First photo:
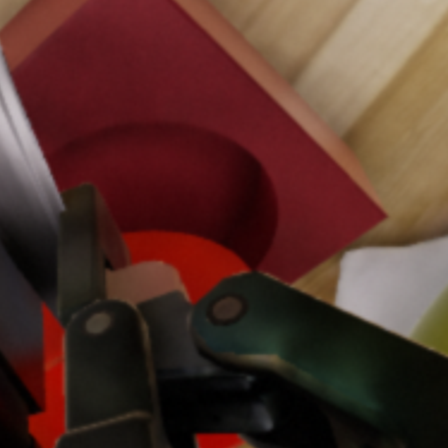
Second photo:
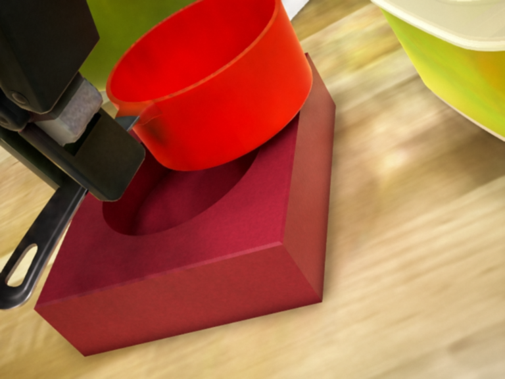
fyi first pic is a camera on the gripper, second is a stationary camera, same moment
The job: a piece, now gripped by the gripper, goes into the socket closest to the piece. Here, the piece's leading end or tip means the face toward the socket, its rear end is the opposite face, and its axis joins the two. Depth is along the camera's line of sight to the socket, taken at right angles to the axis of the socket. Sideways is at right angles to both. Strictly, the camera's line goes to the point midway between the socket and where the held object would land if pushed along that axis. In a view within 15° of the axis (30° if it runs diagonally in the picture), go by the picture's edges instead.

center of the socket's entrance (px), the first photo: (144, 234)
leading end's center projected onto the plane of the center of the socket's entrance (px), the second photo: (235, 116)
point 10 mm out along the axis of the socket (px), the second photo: (167, 145)
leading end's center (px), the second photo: (232, 112)

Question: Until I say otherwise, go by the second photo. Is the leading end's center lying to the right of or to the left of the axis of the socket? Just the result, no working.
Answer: right

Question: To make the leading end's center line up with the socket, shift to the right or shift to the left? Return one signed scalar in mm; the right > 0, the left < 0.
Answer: -28.2
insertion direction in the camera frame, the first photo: [-0.15, -0.57, 0.81]
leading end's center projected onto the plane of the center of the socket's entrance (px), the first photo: (137, 306)
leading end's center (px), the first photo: (138, 312)
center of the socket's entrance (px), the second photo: (180, 164)
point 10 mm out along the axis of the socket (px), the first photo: (148, 261)

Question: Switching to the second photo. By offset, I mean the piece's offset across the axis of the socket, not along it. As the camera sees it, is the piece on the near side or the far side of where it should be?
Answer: the far side

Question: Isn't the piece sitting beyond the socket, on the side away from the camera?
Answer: Yes

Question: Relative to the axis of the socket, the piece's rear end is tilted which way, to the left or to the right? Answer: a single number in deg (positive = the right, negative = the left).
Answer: +2

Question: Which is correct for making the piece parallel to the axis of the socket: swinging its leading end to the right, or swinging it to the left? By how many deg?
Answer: right, 2 degrees
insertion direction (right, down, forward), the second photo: [0.46, 0.68, 0.57]

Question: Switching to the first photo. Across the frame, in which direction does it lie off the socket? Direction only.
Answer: left

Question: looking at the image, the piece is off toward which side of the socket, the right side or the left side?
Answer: the left side
